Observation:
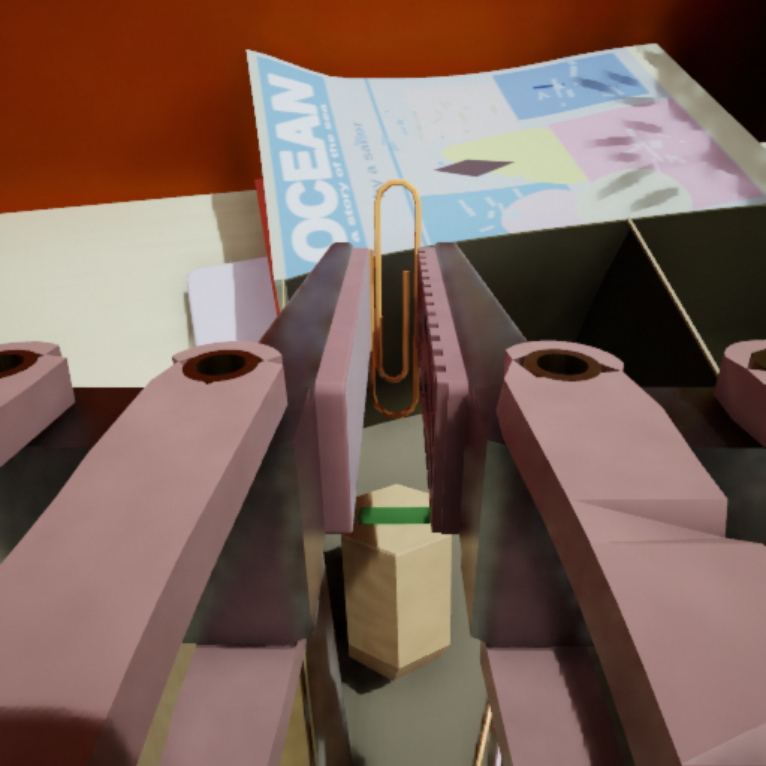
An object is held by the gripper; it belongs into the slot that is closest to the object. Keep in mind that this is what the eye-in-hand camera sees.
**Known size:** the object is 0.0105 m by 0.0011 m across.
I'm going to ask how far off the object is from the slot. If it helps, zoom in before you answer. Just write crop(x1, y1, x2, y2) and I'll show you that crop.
crop(230, 240, 570, 580)
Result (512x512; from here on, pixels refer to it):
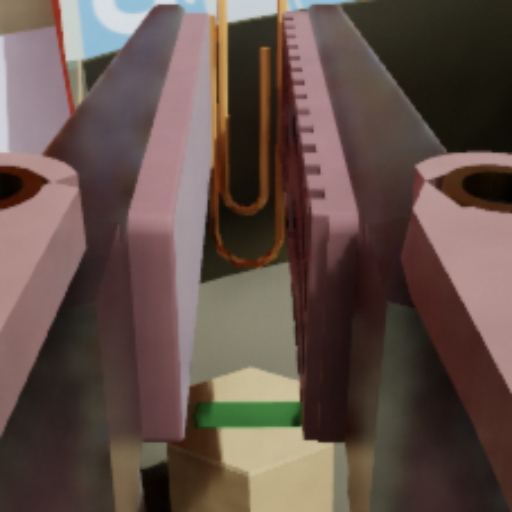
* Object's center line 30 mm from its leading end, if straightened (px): (241, 52)
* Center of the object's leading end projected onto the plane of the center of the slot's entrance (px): (250, 401)
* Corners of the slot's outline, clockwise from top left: (198, 402), (302, 401), (304, 426), (195, 427)
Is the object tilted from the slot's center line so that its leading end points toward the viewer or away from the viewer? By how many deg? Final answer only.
Toward, 1.2 degrees
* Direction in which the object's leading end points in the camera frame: [0.01, 0.94, 0.34]
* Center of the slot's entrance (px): (250, 414)
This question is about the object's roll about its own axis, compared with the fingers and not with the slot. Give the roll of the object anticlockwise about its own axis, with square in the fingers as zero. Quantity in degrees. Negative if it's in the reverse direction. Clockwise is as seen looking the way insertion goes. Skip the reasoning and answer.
-11.6
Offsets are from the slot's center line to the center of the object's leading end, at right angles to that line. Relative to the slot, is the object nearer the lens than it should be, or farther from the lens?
Farther
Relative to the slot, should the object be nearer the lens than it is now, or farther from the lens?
Nearer
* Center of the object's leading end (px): (247, 267)
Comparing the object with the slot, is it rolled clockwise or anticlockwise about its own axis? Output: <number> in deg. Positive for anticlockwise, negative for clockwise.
-11.0
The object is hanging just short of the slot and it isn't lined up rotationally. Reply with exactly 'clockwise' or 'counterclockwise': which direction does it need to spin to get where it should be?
counterclockwise
